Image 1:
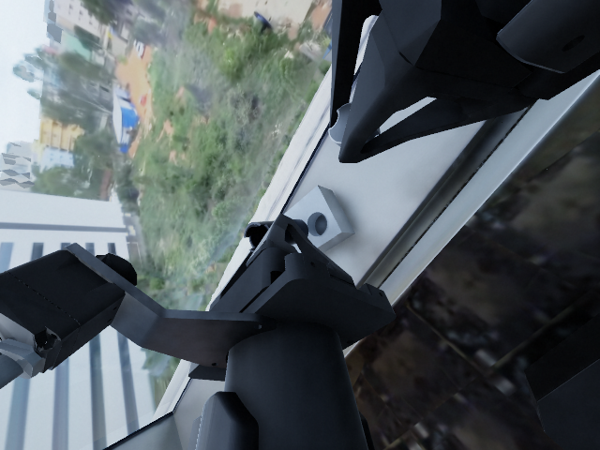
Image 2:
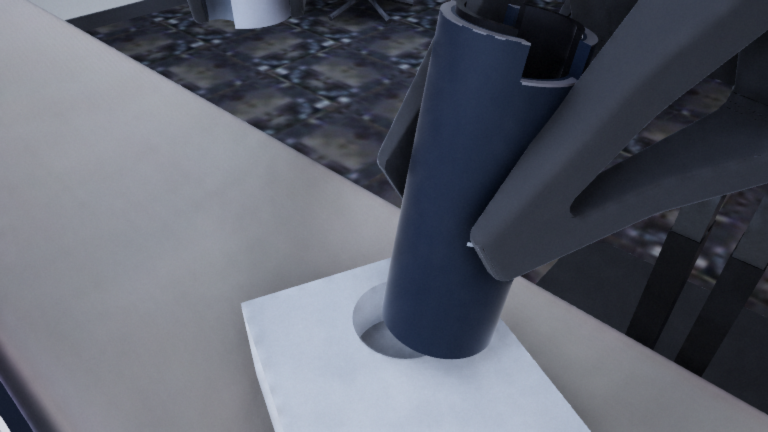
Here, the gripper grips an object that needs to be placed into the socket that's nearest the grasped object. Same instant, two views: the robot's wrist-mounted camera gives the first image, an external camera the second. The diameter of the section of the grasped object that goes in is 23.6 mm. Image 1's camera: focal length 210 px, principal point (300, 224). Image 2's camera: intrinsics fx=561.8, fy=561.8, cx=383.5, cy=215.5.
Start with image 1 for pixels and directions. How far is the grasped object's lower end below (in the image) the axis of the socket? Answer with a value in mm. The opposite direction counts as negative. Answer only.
8.5
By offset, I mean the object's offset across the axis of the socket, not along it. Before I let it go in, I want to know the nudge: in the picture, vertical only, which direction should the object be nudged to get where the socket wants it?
Up
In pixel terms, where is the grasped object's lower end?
(298, 231)
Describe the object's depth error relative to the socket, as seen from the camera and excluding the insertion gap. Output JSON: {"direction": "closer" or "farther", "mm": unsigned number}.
{"direction": "farther", "mm": 11.1}
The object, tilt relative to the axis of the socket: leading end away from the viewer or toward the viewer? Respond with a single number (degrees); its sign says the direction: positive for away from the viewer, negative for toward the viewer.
7
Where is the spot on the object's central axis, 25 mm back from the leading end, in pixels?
(283, 233)
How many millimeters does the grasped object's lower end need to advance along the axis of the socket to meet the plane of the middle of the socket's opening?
13.9 mm
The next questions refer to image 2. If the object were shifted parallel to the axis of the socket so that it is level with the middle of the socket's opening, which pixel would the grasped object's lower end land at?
(433, 360)
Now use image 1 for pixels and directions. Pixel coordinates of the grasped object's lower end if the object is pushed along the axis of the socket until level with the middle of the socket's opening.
(307, 231)
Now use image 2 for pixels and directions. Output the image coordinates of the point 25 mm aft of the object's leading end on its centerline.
(464, 218)
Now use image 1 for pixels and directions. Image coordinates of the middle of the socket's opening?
(316, 224)
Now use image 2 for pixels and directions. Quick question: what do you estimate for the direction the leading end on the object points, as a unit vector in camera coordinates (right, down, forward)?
[-0.15, 0.83, 0.54]
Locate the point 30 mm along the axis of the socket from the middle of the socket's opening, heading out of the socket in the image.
(408, 219)
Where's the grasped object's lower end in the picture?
(437, 318)
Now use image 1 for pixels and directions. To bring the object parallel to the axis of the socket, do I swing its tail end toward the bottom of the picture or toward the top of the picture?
Up
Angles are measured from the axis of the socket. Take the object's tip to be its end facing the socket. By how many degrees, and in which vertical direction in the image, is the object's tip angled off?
7° up
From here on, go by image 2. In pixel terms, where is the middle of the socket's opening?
(403, 316)
